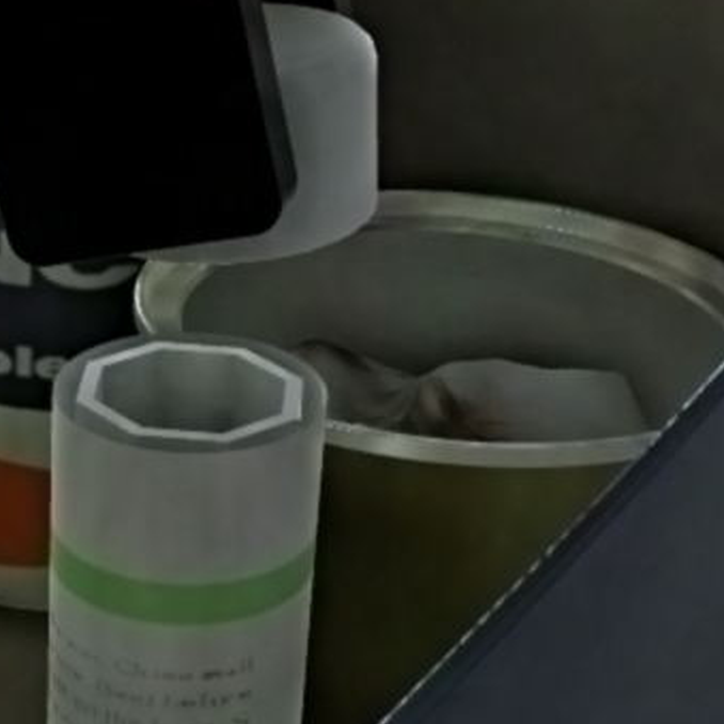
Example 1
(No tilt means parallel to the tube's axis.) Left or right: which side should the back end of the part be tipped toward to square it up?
Right

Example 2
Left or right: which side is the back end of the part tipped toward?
Left

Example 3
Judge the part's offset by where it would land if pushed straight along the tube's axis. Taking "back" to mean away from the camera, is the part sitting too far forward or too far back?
too far back

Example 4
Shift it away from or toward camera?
Toward

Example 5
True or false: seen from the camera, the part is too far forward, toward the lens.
False

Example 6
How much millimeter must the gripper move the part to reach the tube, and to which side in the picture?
2.3 mm to the left
